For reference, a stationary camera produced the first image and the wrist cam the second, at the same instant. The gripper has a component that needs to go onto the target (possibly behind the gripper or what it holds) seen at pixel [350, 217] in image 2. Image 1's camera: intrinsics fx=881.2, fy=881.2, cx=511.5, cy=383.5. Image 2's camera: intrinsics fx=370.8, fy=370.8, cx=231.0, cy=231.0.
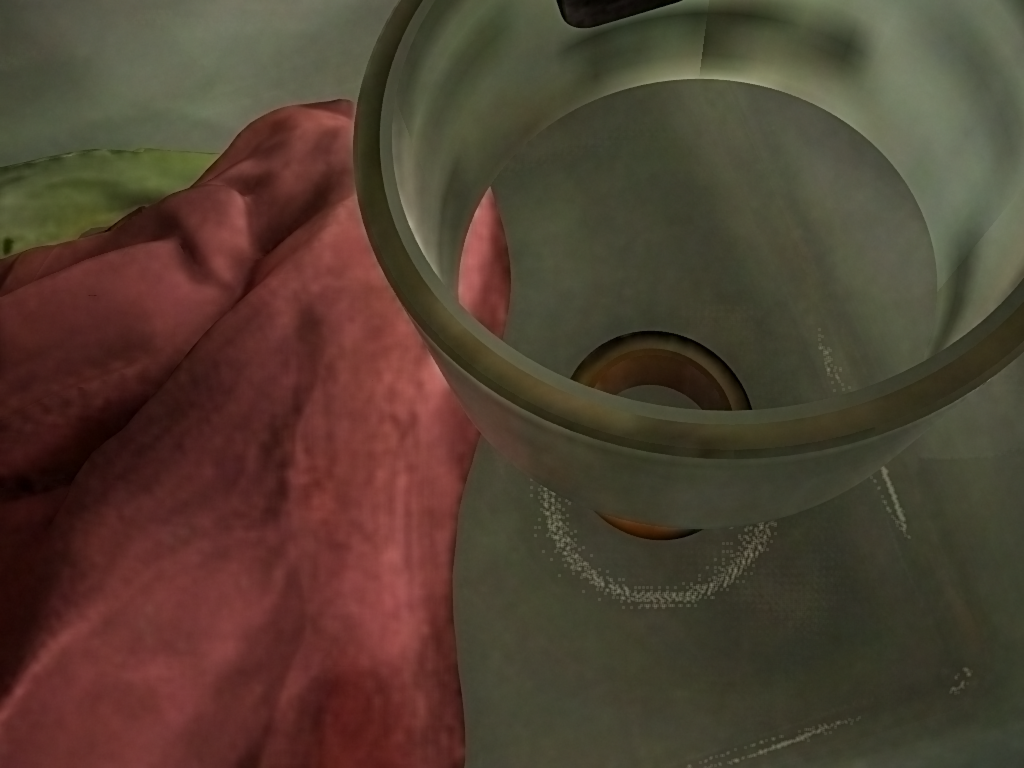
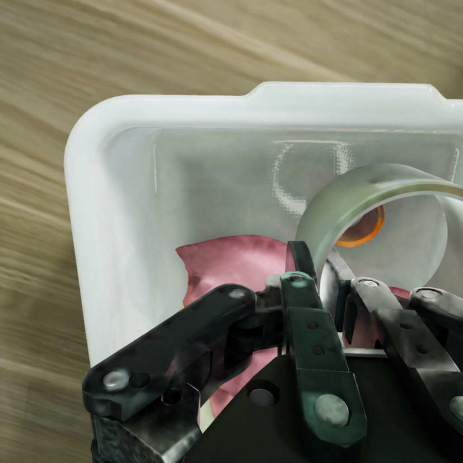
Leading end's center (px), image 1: (689, 271)
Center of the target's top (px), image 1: (657, 423)
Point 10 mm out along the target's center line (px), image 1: (659, 411)
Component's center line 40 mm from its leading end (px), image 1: (714, 127)
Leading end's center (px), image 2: (374, 245)
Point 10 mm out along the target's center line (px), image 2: (355, 222)
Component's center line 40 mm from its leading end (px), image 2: (405, 279)
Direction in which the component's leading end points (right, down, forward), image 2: [0.03, -0.33, 0.94]
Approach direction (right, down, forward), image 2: [0.03, -0.34, 0.94]
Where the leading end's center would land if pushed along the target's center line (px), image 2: (342, 209)
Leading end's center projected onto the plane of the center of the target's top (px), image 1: (672, 391)
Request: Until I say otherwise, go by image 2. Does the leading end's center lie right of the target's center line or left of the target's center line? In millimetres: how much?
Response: Left, 6.2 mm
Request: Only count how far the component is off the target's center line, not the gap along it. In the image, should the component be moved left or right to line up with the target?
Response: Right
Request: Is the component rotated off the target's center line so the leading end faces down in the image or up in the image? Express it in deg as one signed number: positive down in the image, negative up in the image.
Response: 1
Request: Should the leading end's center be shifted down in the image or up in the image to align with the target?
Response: Down
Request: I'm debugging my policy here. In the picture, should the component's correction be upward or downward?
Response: Downward
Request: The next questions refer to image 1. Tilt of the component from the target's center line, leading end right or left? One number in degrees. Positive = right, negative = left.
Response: -1
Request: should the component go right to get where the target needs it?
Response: no
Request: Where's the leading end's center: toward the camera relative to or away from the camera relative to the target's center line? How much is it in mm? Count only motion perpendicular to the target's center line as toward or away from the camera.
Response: Away, 8.2 mm
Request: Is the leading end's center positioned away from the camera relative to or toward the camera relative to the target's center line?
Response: Away
